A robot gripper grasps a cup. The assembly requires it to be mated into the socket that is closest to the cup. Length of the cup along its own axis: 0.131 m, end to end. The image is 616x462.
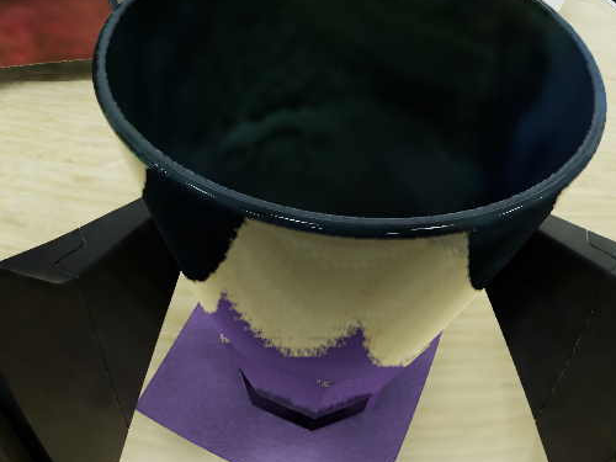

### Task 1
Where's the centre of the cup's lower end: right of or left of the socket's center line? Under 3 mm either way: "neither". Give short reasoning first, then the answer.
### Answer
Leading end at (315, 348), socket at (314, 351)
Gap along the axis ≈ 3.2 mm
Pushed straight in, it lands at (314, 351)
Its miss has a component of 0.7 px right
Scale that way ≈ 2.73 px/mm
Offset = 0.7 / 2.73 = 0.3 mm
Answer: neither

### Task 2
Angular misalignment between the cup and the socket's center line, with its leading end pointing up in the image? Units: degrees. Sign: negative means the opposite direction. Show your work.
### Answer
Leading end at (315, 348)
50 mm back along its center line: (325, 285)
If it were straight, that would be at (327, 303)
The difference has a component of 17.6 px up in the image
At about 3.4 px/mm, that's 17.6 / 3.4 = 5.2 mm
Its top leans asin(5.2 / 50) = 6° that way, so its leading end points down in the image
Answer: -6

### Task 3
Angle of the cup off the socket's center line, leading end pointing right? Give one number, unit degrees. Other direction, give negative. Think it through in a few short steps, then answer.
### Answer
Leading end at (315, 348)
50 mm back along its center line: (325, 285)
If it were straight, that would be at (327, 303)
The difference has a component of 1.7 px left
At about 3.71 px/mm, that's 1.7 / 3.71 = 0.5 mm
Its top leans asin(0.5 / 50) = 1° that way, so its leading end points right
Answer: 1

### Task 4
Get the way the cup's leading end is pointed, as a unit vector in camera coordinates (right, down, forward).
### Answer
[-0.02, 0.74, 0.67]

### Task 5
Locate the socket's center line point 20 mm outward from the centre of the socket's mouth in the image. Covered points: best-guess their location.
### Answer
(318, 336)

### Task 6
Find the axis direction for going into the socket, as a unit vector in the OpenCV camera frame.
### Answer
[-0.03, 0.67, 0.74]

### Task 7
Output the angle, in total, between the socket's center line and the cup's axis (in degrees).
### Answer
6
